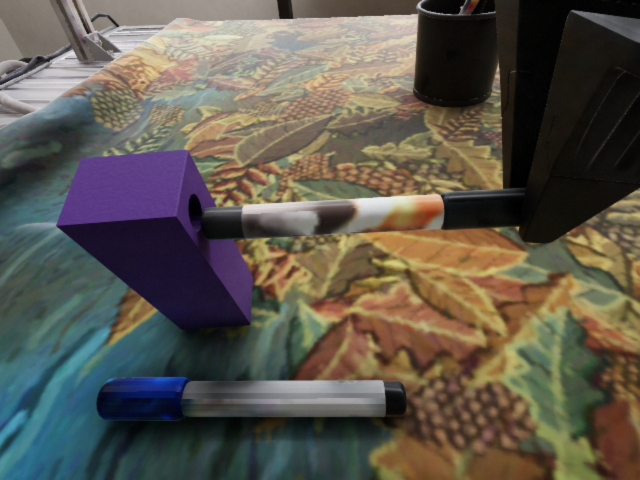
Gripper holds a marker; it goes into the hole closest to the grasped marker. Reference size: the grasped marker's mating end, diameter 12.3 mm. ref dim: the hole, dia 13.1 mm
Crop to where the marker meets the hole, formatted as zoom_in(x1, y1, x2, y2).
zoom_in(160, 120, 340, 300)
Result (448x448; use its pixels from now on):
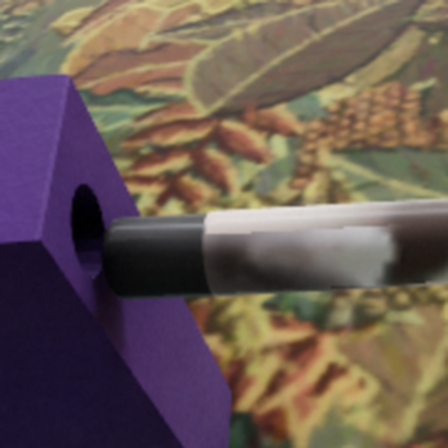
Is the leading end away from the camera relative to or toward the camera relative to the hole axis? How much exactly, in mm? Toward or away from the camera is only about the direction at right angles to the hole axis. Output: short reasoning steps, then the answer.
Leading end at (110, 259), hole at (88, 230)
Gap along the axis ≈ 1.3 mm
Pushed straight in, it lands at (101, 260)
Its miss has a component of 9.8 px away from the camera
Scale that way ≈ 2.44 px/mm
Offset = 9.8 / 2.44 = 4.0 mm
Final answer: 4.0 mm away
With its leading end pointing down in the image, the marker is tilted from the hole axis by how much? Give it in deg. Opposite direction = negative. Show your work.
Leading end at (110, 259)
30 mm back along its center line: (316, 248)
If it were straight, that would be at (315, 243)
The difference has a component of 4.6 px down in the image
At about 6.96 px/mm, that's 4.6 / 6.96 = 0.7 mm
Its tail end leans asin(0.7 / 30) = 1° that way, so its leading end points up in the image
Final answer: -1
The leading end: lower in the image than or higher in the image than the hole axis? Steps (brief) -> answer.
Leading end at (110, 259), hole at (88, 230)
Gap along the axis ≈ 1.3 mm
Pushed straight in, it lands at (101, 260)
Its miss has a component of 30.5 px down in the image
Scale that way ≈ 7.02 px/mm
Offset = 30.5 / 7.02 = 4.3 mm
Final answer: lower
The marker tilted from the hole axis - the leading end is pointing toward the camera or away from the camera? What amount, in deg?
0 deg
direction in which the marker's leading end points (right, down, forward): [-1.00, 0.05, 0.03]
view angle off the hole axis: 70 deg
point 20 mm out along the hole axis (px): (229, 219)
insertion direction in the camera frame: [-1.00, 0.07, 0.04]
